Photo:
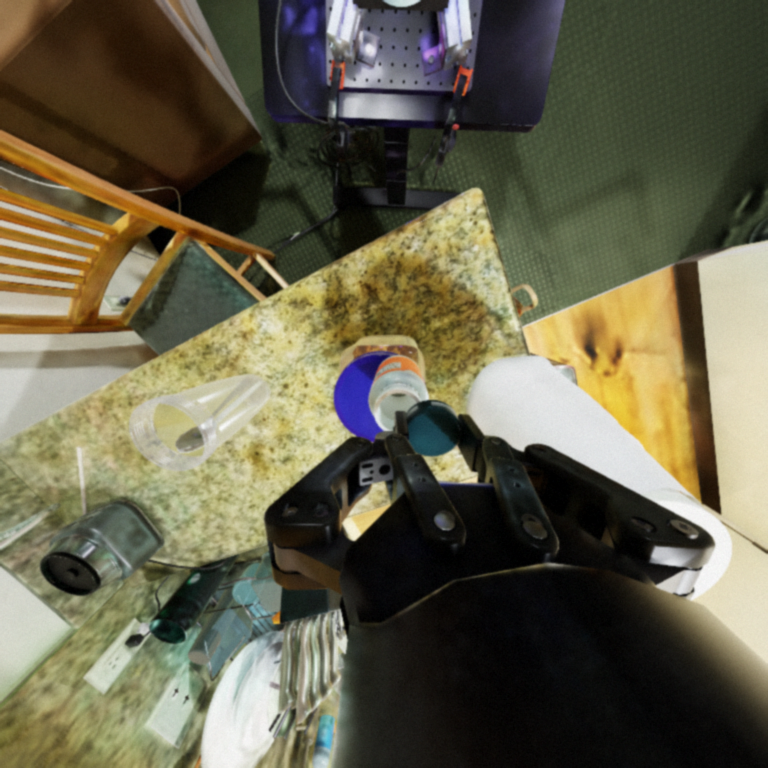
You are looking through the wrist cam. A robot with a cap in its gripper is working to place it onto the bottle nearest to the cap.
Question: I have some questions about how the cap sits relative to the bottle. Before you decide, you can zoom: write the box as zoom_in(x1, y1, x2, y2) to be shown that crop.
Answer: zoom_in(350, 340, 520, 510)
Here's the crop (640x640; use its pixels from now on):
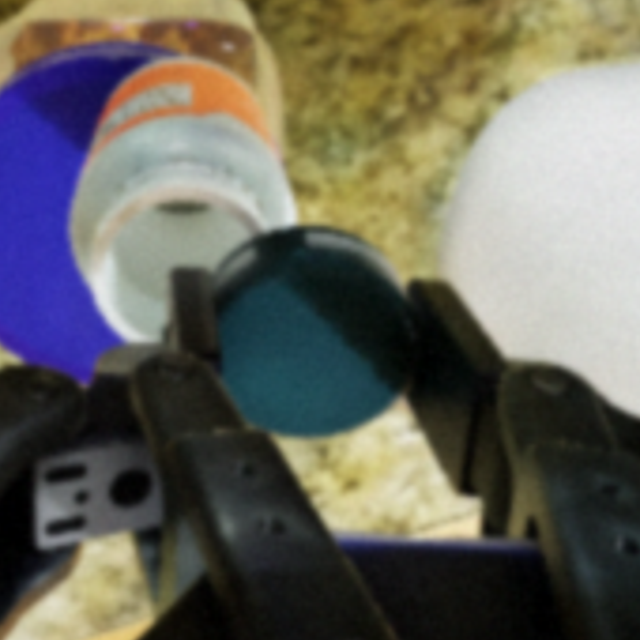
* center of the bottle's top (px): (182, 275)
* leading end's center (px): (301, 313)
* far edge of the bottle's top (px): (196, 358)
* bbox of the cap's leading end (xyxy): [199, 223, 404, 395]
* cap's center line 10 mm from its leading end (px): (308, 344)
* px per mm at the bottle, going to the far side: 4.7
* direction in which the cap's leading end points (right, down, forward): [0.04, -0.42, 0.91]
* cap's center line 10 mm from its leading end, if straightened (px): (308, 338)

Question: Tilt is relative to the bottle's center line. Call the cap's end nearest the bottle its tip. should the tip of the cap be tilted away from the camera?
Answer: yes

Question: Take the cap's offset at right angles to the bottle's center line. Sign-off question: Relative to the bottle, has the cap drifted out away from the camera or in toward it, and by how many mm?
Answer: Out away from the camera, 8.6 mm

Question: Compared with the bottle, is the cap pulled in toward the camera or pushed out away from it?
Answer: Pushed out

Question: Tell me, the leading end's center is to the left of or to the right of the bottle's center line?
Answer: right
